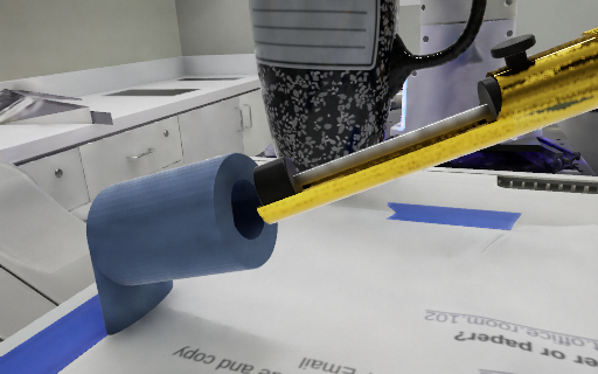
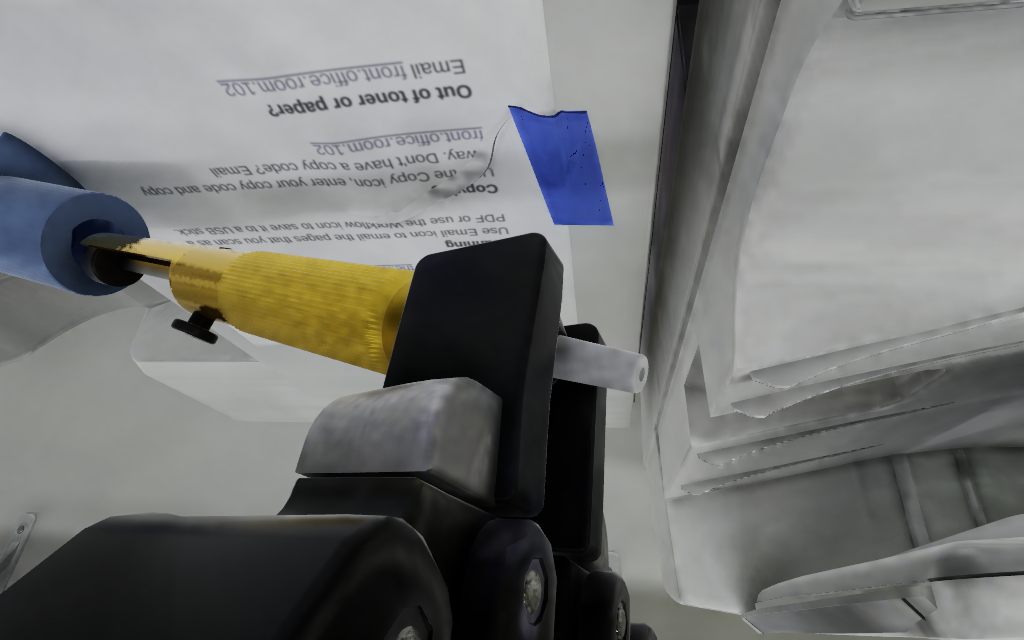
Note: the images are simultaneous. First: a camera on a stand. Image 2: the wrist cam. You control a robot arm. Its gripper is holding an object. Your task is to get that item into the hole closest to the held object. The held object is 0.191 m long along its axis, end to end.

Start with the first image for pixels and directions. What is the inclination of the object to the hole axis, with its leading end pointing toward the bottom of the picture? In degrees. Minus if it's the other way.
8
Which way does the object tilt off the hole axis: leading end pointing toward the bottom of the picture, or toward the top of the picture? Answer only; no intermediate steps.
Down
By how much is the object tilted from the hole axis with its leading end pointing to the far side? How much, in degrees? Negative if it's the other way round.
-13
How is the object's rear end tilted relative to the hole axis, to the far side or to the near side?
Far side
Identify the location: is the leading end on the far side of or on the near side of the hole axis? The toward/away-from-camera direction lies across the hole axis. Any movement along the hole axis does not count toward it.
Near side
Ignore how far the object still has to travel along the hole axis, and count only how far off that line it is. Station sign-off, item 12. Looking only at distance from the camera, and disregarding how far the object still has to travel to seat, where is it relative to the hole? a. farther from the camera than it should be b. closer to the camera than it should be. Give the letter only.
b
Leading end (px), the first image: (261, 197)
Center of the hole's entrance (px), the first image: (248, 209)
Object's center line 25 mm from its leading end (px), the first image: (340, 168)
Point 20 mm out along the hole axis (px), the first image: (307, 198)
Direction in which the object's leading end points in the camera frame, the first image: [-0.92, 0.34, 0.21]
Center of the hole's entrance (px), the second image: (100, 245)
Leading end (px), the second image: (109, 257)
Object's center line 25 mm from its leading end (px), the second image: (139, 264)
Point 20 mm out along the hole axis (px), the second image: (141, 254)
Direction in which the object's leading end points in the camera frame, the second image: [-0.82, -0.15, 0.56]
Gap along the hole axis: 0.0062 m
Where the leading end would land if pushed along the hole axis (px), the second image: (97, 254)
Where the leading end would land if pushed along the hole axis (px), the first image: (243, 200)
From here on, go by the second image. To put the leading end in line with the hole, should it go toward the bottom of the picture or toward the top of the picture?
Up
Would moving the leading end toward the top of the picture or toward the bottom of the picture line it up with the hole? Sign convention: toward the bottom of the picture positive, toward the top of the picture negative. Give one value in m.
-0.0034
